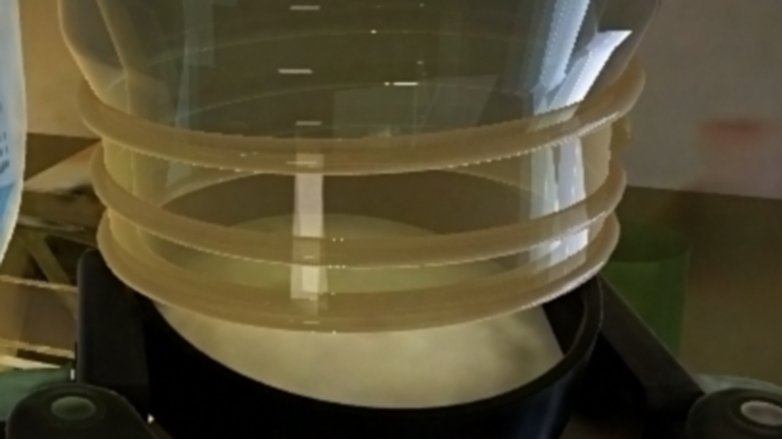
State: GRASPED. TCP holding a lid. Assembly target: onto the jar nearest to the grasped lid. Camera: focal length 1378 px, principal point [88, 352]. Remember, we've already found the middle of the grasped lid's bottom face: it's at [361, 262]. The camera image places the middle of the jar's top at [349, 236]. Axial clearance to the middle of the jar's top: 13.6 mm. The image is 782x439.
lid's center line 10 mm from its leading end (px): [348, 333]
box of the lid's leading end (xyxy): [127, 142, 603, 416]
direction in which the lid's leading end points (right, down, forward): [0.03, -0.77, -0.63]
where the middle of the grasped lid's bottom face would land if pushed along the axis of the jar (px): [361, 142]
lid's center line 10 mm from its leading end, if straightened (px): [362, 344]
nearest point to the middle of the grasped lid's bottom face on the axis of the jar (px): [350, 375]
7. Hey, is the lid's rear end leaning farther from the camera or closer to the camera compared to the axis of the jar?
farther
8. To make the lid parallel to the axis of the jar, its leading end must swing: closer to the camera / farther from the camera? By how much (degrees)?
farther, 13°
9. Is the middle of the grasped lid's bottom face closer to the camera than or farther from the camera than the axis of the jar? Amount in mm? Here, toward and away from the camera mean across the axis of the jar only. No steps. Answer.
farther, 27.3 mm
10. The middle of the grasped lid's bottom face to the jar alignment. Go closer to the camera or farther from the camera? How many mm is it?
closer, 27.3 mm
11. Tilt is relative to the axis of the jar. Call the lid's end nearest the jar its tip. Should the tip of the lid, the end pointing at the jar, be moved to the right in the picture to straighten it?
No
